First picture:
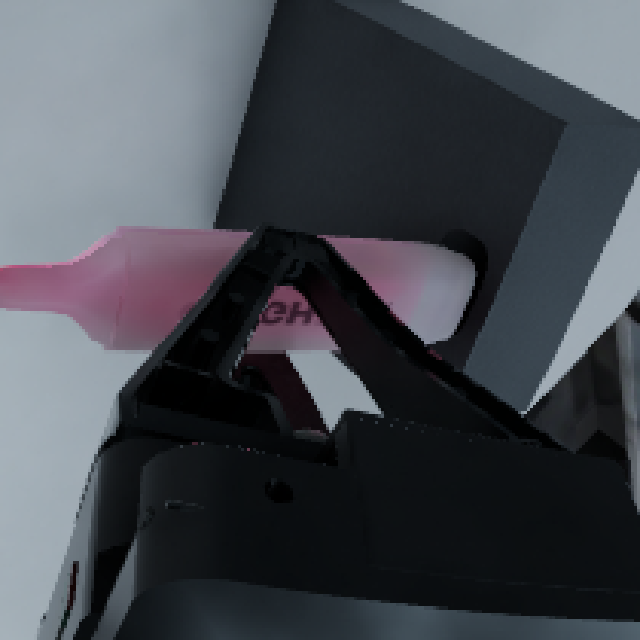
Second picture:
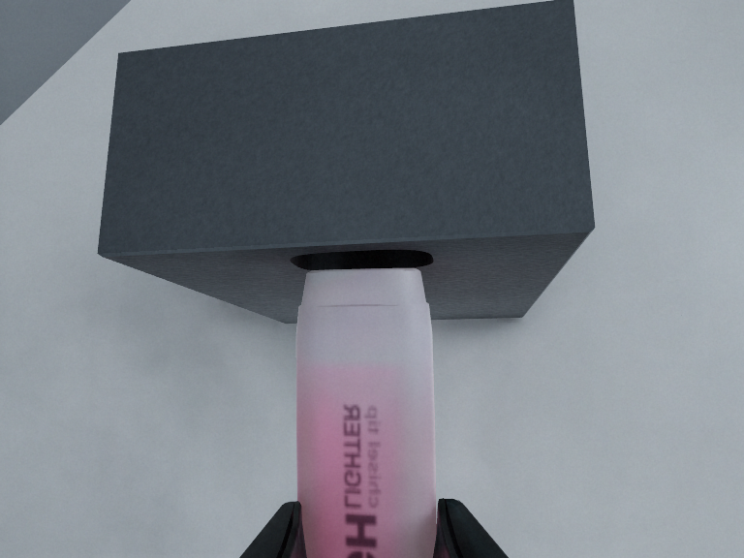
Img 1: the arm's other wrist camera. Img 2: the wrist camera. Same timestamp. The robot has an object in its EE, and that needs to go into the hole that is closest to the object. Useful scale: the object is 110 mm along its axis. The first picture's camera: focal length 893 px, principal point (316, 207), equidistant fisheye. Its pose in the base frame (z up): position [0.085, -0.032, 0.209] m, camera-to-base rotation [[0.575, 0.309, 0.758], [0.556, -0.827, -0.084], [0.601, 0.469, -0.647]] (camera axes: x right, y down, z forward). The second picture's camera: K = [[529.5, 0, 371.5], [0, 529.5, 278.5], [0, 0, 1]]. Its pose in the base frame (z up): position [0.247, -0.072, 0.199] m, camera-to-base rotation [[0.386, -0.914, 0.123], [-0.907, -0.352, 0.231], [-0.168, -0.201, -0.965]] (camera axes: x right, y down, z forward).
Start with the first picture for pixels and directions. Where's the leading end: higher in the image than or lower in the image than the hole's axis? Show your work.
Leading end at (454, 297), hole at (451, 284)
Gap along the axis ≈ 2.4 mm
Pushed straight in, it lands at (460, 295)
Its miss has a component of 13.0 px toward the bottom of the picture
Scale that way ≈ 4.38 px/mm
Offset = 13.0 / 4.38 = 3.0 mm
Answer: lower
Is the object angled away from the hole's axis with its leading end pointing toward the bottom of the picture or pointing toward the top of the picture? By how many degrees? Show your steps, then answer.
Leading end at (454, 297)
50 mm back along its center line: (258, 294)
If it were straight, that would be at (282, 327)
The difference has a component of 36.2 px toward the top of the picture
At about 5.25 px/mm, that's 36.2 / 5.25 = 6.9 mm
Its tail end leans asin(6.9 / 50) = 8° that way, so its leading end points toward the bottom of the picture
Answer: down, 8°
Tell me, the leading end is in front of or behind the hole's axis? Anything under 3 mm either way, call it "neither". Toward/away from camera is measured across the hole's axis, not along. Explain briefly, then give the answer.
The first picture: leading end at (454, 297), hole at (451, 284)
The second picture: leading end at (363, 269), hole at (362, 261)
Let g be the gap along the axis, d the offset away from the first picture's camera, and s the offset downward in the first picture
s ≈ 3.0 mm
In the first picture it looks -0.1 mm out along the axis: 0.65 g + 0.76 d - 0.01 s = -0.1
In the second picture it looks 1.4 mm out along the axis: 0.97 g + 0.15 d - 0.18 s = 1.4
Solving: g = 2.3 mm, d = -2.1 mm
Answer: neither
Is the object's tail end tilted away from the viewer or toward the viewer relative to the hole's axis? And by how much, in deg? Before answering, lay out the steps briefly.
If it were straight, the object would be seen about 40° from end-on
It's seen about 49° from end-on
Its tail end leans 49 - 40 = 9° away from the viewer, so its leading end points toward the viewer
Answer: away, 9°
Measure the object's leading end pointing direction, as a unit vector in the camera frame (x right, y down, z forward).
[0.84, 0.07, 0.53]
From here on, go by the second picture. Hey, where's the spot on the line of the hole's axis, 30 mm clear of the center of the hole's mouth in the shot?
(362, 428)
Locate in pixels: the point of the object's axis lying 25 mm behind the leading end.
(365, 409)
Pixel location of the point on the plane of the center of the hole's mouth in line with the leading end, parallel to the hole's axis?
(363, 256)
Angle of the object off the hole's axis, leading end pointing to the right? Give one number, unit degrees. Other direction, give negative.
-1
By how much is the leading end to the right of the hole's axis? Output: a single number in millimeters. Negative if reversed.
+0.3
